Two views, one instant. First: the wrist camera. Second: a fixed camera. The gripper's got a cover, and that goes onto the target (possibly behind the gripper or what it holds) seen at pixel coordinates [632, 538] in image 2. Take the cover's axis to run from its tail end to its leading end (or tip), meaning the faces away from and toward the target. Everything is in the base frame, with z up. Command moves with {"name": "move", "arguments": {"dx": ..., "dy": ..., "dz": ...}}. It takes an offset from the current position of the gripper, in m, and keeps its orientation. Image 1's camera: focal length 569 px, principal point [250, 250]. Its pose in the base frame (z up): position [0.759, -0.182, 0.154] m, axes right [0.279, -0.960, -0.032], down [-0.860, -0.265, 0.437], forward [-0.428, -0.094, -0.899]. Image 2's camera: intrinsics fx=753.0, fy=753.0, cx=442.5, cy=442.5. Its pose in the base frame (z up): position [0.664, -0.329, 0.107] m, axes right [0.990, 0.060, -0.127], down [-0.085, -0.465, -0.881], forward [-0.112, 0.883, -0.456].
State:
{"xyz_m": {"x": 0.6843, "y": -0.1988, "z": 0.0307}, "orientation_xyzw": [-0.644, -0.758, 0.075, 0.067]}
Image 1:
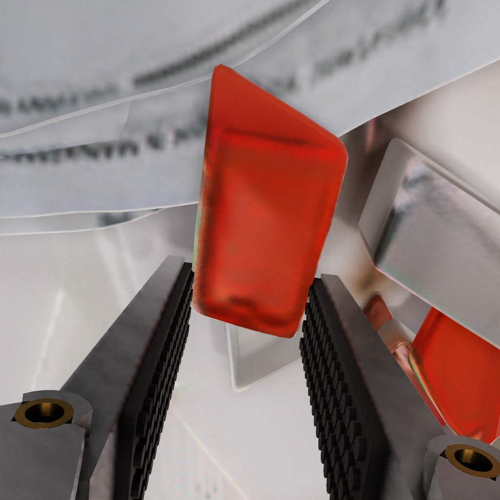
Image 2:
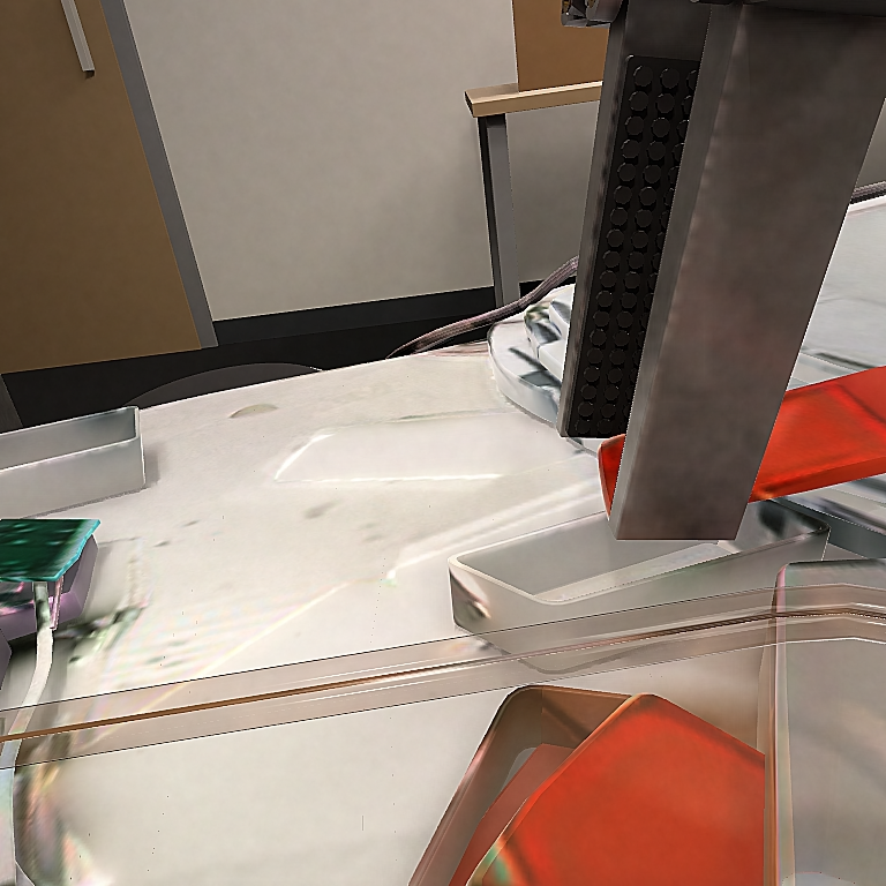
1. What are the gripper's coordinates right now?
{"x": 0.6843, "y": -0.1988, "z": 0.0307}
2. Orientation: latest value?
[-0.644, -0.758, 0.075, 0.067]
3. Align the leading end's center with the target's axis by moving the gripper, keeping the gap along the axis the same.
{"name": "move", "arguments": {"dx": -0.0266, "dy": -0.0081, "dz": 0.0000}}
